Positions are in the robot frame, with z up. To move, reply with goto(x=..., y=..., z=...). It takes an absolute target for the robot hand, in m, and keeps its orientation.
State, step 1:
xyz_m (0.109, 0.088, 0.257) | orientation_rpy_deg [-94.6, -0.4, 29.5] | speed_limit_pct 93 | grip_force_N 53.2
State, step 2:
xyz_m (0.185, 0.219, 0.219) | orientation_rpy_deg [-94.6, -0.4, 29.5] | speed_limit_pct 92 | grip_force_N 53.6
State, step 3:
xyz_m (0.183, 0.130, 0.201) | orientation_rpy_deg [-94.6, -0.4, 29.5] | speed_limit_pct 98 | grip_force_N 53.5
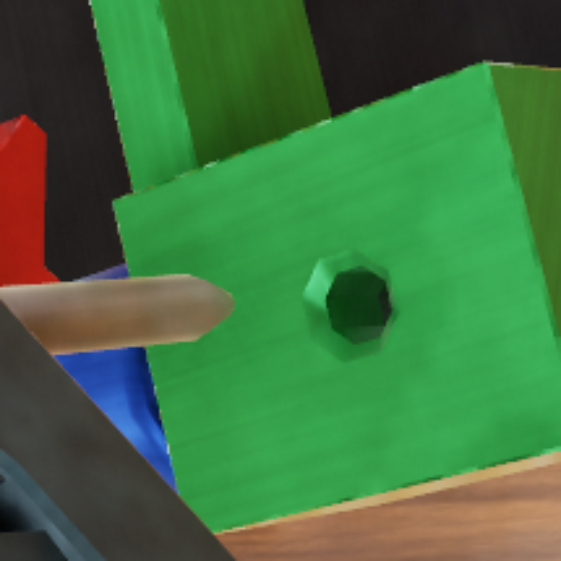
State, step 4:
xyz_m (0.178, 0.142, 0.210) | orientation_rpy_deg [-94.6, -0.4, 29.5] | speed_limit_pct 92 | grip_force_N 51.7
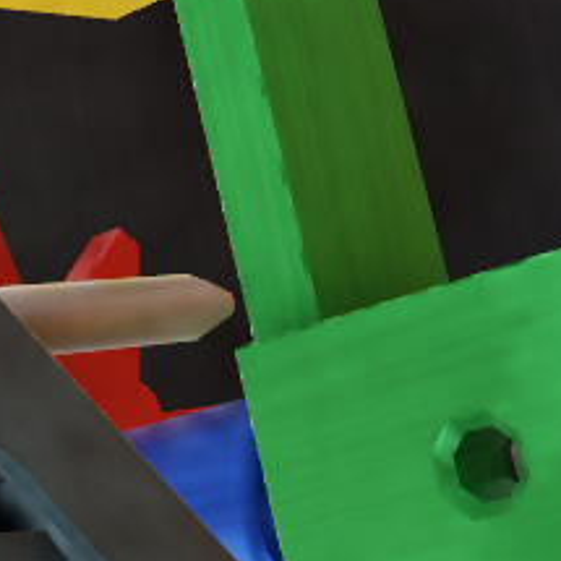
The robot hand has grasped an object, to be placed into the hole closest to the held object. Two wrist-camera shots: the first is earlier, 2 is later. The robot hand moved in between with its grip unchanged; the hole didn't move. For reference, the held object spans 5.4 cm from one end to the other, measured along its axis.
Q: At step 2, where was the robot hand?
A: (0.185, 0.219, 0.219)

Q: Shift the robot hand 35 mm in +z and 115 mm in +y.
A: goto(x=0.178, y=0.257, z=0.245)
